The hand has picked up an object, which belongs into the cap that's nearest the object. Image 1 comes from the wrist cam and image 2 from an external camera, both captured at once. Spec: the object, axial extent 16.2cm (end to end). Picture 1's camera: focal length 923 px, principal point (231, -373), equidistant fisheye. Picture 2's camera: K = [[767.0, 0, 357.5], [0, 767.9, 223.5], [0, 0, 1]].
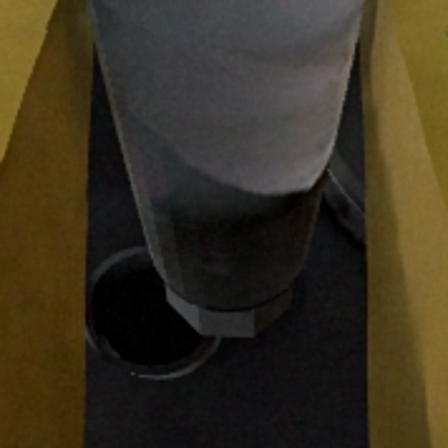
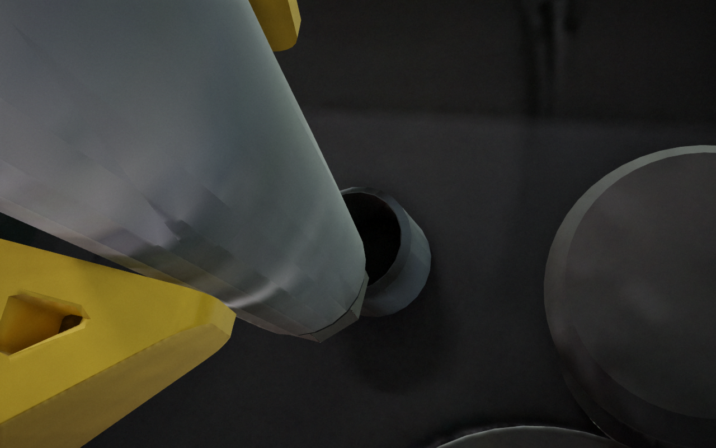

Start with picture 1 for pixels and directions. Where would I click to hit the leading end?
(230, 283)
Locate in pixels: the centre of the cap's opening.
(150, 309)
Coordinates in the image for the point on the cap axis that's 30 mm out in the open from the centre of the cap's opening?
(131, 289)
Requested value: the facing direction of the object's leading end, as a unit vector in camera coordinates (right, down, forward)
[0.01, 0.89, 0.46]
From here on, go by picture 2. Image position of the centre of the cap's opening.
(351, 240)
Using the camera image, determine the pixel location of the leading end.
(313, 286)
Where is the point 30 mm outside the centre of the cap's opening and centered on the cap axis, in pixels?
(294, 192)
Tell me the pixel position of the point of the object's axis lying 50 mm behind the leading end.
(248, 208)
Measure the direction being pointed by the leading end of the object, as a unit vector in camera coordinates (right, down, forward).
[0.11, 0.27, 0.96]
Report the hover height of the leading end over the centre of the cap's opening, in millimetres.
19.4 mm
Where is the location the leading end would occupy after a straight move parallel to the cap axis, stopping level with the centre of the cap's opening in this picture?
(349, 308)
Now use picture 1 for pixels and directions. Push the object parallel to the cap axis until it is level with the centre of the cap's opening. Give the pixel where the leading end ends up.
(231, 297)
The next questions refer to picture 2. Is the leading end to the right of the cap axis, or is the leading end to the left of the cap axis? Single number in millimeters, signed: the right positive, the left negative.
-0.4
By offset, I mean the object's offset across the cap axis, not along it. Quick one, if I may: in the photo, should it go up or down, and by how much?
Up, 14.8 mm
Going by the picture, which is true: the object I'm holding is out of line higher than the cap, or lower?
lower
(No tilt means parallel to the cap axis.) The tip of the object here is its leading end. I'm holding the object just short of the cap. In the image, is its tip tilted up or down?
Up
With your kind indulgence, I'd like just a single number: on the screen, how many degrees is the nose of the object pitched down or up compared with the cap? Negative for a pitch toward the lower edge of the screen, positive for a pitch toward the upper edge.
+3.2°
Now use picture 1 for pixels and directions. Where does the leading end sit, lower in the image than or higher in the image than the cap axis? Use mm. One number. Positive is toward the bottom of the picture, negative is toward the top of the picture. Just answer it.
-2.7
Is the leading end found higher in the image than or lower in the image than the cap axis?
higher
